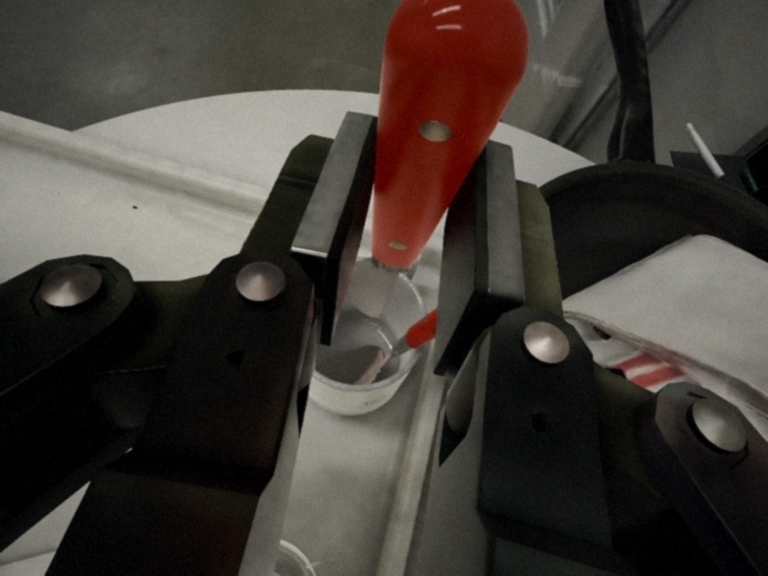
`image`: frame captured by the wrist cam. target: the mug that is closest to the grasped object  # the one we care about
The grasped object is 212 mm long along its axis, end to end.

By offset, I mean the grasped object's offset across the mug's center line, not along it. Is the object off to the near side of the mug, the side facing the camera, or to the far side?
near
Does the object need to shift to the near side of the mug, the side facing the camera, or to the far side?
far
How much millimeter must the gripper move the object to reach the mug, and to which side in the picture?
6 mm to the left
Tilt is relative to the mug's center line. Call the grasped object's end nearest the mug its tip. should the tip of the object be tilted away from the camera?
no
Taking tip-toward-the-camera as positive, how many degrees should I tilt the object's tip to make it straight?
11 degrees
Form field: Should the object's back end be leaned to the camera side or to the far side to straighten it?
The back end should be leaned 11° to the far side.
